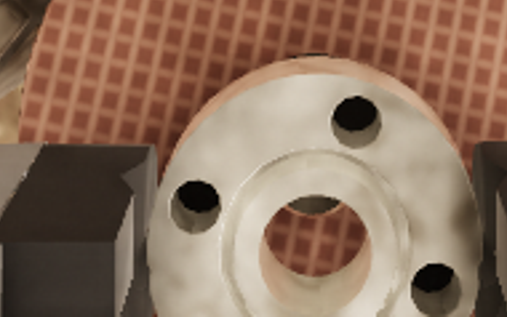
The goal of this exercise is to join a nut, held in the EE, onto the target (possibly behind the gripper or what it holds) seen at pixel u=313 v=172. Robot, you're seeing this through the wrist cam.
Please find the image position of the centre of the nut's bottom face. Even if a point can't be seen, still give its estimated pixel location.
(315, 220)

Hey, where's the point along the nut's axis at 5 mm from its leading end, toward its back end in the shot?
(315, 248)

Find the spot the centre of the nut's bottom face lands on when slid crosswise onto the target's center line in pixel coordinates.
(313, 175)

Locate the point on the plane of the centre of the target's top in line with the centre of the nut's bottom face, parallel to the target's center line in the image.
(315, 216)

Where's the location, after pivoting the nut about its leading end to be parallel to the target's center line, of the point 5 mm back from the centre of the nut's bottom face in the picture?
(315, 247)

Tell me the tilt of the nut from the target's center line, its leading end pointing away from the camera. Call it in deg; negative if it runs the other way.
-1

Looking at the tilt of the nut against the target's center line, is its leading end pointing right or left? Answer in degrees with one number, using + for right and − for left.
0

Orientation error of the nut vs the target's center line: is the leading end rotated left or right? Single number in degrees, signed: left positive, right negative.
0

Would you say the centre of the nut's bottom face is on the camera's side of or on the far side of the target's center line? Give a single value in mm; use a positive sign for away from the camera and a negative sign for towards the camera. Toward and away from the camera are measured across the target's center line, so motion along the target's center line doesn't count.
4
